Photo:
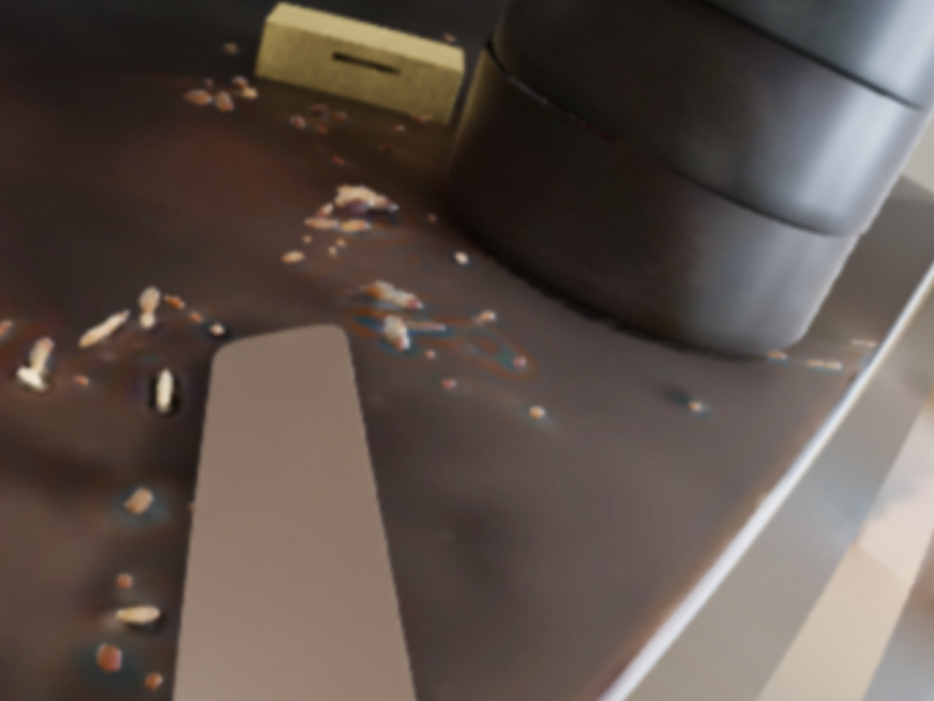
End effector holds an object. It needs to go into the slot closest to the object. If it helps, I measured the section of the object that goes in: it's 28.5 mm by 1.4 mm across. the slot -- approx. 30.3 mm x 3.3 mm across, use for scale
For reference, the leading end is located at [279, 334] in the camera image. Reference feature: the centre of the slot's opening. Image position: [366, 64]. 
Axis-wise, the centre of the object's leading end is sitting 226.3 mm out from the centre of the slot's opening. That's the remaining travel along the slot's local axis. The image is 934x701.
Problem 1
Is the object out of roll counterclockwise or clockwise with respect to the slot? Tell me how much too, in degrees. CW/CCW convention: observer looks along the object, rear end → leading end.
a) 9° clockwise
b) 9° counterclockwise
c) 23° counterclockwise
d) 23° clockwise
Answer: c
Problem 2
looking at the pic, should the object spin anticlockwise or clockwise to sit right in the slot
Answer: clockwise
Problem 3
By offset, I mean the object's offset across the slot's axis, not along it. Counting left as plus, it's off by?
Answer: 2.7 mm
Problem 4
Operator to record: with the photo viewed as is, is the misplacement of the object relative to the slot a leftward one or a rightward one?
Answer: Leftward
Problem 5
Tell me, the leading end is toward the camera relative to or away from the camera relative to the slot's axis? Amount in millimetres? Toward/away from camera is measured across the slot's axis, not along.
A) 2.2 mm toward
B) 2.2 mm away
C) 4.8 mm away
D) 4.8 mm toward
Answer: A
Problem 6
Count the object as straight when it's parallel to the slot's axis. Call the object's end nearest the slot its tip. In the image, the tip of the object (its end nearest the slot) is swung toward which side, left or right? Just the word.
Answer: left
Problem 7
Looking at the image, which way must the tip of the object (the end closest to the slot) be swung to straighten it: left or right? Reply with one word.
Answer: right
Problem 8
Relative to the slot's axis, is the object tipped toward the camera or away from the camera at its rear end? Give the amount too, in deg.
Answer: Toward, 9°
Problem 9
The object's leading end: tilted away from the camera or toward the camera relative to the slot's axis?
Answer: Away
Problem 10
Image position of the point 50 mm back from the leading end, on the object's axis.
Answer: [282, 462]
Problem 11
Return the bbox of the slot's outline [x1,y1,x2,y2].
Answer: [332, 51, 401, 76]
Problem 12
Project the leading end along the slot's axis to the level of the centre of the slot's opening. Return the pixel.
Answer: [362, 57]
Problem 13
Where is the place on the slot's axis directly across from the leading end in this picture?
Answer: [289, 345]
